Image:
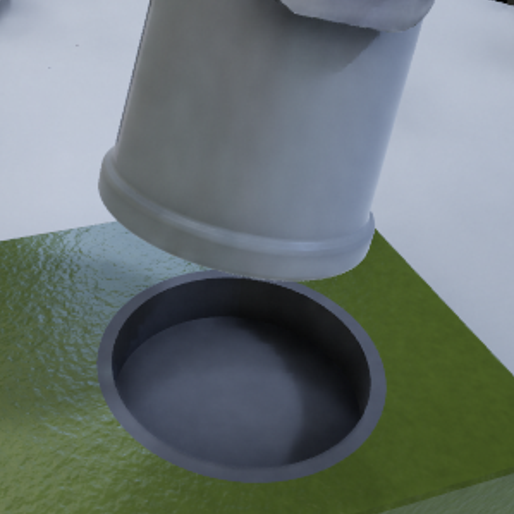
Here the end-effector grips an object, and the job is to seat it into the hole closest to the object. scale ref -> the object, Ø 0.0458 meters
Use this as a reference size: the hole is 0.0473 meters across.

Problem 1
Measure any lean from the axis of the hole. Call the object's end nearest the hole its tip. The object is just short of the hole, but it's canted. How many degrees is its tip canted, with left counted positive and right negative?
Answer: +8.8°
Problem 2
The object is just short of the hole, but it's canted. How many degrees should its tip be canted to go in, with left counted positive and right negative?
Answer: -8.8°
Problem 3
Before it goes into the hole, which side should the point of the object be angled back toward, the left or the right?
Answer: It should be angled back toward the right.
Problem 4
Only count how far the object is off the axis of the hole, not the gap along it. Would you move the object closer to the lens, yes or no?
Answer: Yes
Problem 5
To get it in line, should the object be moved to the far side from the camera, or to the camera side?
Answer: To the camera side, 3 mm.
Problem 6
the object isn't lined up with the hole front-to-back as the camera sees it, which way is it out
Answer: back, away from the camera
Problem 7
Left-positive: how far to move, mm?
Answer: -4 mm
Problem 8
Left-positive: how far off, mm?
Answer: 4 mm
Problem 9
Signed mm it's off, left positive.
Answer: 4 mm
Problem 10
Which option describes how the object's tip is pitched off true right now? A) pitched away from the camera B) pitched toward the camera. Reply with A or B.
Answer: B
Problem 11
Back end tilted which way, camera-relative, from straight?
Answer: Away from the camera.
